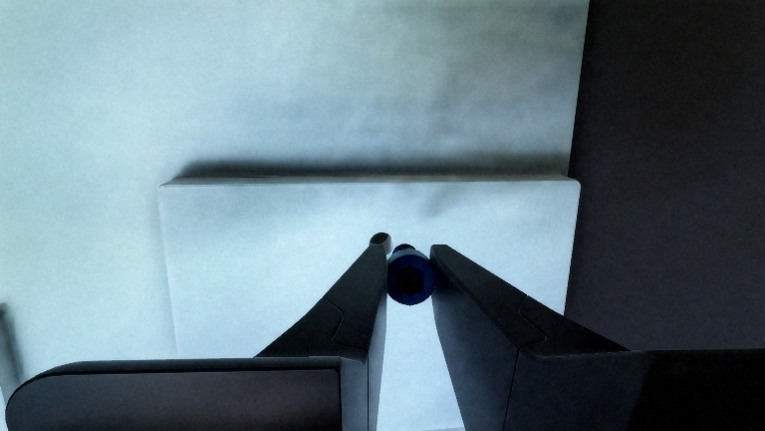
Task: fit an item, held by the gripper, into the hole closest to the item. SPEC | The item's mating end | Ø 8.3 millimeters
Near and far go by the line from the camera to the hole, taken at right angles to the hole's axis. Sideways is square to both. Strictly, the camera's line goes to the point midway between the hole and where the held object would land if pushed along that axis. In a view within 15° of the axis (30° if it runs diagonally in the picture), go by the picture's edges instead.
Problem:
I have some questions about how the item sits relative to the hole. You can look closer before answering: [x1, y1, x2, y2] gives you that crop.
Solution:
[360, 190, 480, 310]
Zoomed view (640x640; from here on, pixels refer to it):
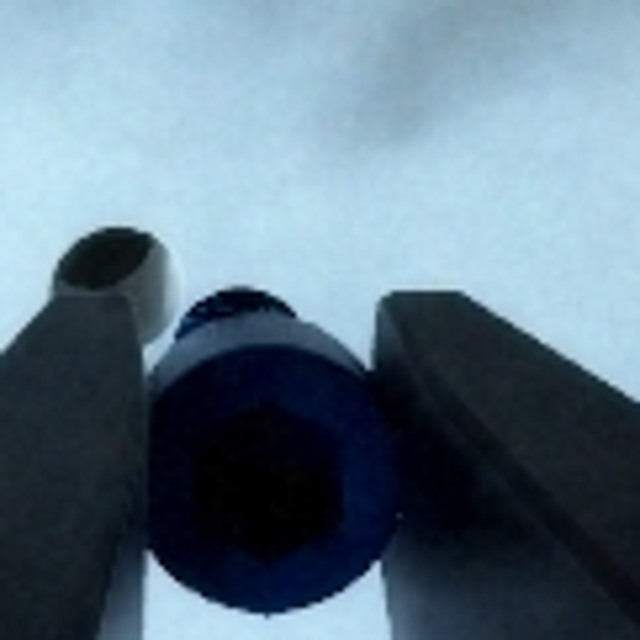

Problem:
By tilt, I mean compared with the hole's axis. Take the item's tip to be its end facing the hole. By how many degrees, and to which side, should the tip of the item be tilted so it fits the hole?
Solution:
4° to the left

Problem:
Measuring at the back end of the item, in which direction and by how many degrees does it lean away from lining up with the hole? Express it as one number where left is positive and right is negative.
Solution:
+4°

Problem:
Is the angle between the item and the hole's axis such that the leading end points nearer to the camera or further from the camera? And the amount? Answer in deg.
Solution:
further, 11°

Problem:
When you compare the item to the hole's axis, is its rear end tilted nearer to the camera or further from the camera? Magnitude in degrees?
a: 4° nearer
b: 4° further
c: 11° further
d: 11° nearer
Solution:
d

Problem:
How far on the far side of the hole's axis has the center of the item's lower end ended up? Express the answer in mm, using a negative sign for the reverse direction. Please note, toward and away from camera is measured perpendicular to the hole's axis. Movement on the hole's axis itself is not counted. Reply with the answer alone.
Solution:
-0.7

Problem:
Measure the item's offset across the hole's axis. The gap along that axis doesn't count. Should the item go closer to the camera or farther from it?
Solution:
Farther
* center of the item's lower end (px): (239, 354)
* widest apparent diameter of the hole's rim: 132 px
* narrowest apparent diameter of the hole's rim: 123 px
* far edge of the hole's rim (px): (142, 347)
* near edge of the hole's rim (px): (91, 233)
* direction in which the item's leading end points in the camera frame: [0.01, -0.11, 0.99]
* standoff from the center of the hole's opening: 20.7 mm
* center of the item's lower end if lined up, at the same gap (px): (160, 402)
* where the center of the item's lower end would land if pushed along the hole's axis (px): (185, 249)
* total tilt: 11°
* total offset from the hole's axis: 5.5 mm
